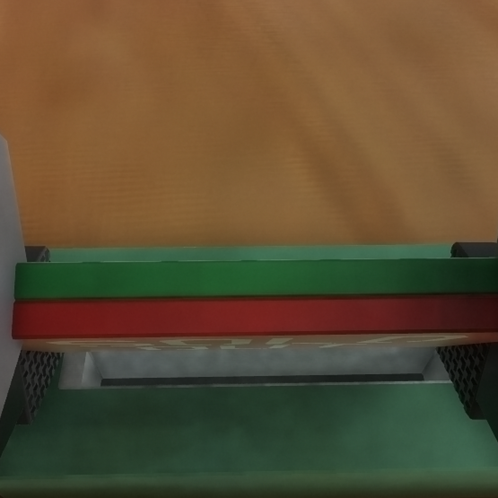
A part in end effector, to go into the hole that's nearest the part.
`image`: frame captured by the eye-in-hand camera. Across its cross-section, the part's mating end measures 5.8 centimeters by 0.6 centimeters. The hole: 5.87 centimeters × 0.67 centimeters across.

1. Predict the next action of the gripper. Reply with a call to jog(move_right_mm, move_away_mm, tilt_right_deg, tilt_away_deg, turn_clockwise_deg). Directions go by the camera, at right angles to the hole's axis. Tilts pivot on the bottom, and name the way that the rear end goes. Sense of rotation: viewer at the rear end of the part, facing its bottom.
jog(3.0, -1.5, -2, 25, 0)
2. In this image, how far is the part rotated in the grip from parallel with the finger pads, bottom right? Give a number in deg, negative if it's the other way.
-1
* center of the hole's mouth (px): (266, 364)
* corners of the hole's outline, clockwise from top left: (87, 348), (441, 342), (451, 380), (80, 386)
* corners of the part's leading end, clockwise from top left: (57, 312), (437, 307), (440, 346), (55, 352)
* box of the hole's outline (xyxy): [80, 342, 451, 386]
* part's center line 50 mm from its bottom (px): (272, 282)
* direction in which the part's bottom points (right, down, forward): [-0.02, 0.19, 0.98]
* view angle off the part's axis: 4°
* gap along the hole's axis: 8.4 mm
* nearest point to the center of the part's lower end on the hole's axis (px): (268, 339)
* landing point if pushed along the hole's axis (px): (248, 354)
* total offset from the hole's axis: 3.3 mm
